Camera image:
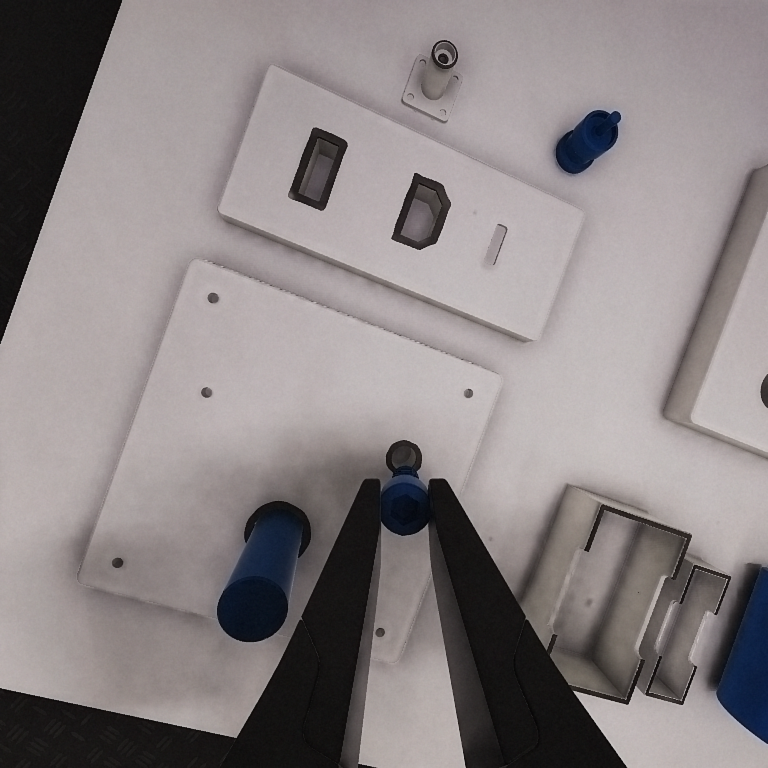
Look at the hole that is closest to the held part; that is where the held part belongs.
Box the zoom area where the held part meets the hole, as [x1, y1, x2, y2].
[340, 410, 460, 530]
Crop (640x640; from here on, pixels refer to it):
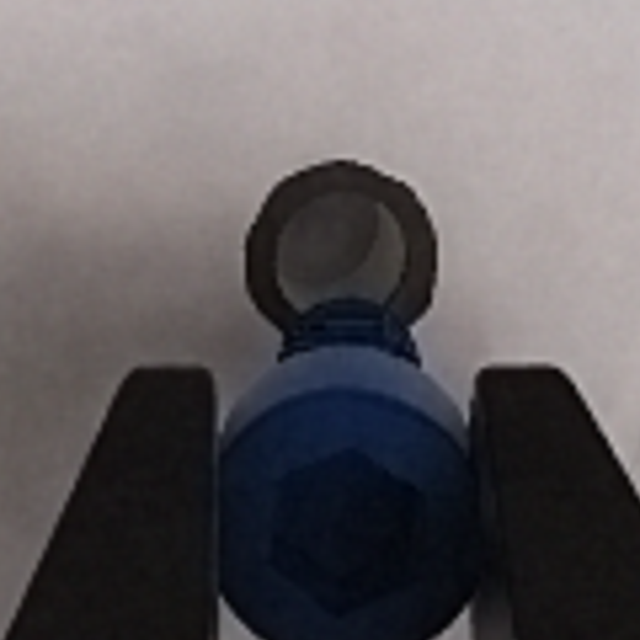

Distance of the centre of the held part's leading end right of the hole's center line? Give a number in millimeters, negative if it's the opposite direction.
-2

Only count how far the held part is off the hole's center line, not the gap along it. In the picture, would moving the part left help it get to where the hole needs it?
No

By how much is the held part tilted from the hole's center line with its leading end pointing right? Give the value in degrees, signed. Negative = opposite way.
11

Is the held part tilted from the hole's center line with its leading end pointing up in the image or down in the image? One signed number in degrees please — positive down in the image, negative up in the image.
2

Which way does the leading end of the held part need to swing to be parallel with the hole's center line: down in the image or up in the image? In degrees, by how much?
2° up

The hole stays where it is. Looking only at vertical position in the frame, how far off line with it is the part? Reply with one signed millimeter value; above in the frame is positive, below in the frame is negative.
-3 mm
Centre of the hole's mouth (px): (342, 259)
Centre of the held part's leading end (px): (348, 364)
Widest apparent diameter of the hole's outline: 136 px
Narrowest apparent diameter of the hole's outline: 130 px
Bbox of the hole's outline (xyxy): [274, 193, 408, 325]
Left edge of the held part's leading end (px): (277, 363)
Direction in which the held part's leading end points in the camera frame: [0.06, -0.02, 1.00]
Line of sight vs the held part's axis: 15°
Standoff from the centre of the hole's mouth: 13 mm
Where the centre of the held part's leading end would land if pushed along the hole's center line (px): (312, 303)
